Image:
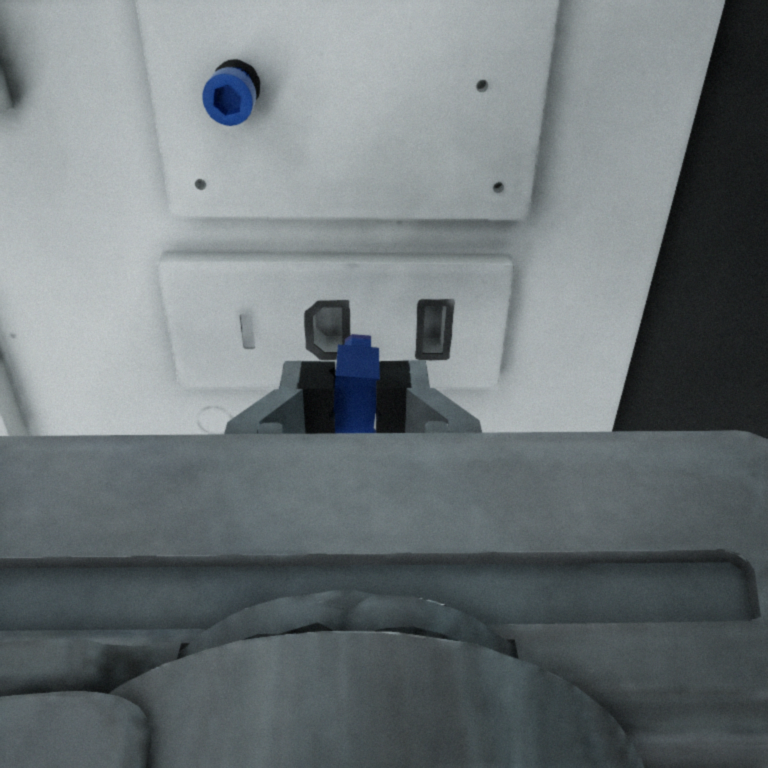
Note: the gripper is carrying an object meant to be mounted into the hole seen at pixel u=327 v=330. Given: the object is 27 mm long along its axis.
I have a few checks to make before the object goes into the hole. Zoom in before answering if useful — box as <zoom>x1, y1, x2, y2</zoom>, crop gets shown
<zoom>270, 230, 490, 450</zoom>
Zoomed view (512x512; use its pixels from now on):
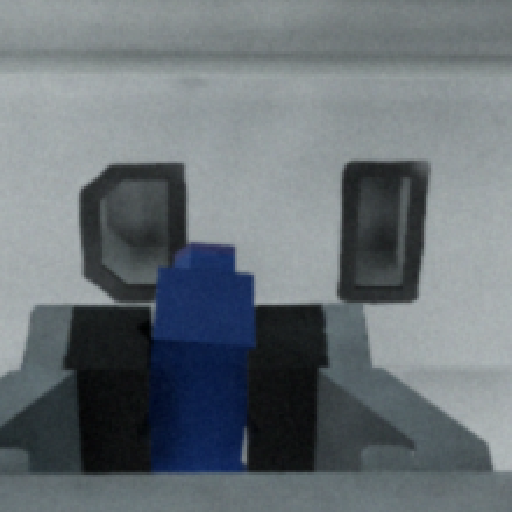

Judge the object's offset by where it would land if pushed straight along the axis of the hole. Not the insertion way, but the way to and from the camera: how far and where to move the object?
6.1 mm farther from the camera

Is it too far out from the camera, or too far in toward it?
Too far in toward the camera, 6.1 mm.

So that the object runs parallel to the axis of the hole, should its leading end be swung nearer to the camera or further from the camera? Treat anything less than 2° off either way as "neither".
neither

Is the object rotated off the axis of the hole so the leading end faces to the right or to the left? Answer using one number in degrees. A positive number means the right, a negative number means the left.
0

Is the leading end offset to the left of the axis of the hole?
no

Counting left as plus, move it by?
9.6 mm

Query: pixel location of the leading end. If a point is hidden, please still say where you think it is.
[200, 297]

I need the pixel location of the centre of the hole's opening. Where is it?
[134, 234]

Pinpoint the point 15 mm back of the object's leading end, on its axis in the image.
[198, 360]

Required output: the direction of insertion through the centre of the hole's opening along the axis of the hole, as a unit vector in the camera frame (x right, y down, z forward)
[-0.02, -0.58, 0.81]

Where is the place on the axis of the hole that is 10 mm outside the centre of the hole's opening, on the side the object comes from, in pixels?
[131, 270]

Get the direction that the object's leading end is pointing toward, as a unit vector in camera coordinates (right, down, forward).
[-0.02, -0.56, 0.83]

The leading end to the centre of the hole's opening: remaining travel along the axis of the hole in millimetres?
25.3 mm

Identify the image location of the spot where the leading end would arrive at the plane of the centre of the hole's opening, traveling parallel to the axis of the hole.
[201, 202]

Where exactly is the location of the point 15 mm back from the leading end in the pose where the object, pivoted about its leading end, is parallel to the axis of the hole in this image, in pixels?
[199, 362]

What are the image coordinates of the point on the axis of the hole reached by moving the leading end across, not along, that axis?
[126, 331]
